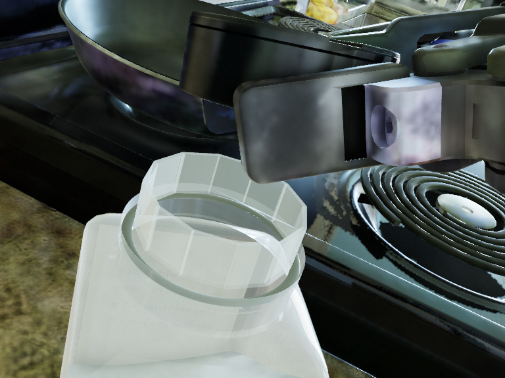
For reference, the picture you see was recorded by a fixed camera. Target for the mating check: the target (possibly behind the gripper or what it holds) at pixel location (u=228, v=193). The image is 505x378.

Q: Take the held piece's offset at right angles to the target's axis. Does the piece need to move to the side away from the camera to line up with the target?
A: No
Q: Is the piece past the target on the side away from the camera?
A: Yes
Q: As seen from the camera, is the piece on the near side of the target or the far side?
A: far
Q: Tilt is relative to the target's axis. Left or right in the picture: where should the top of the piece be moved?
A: Right
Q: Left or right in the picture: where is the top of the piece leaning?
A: Left
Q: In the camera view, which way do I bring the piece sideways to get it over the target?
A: To the left
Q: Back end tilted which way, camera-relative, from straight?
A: Away from the camera.
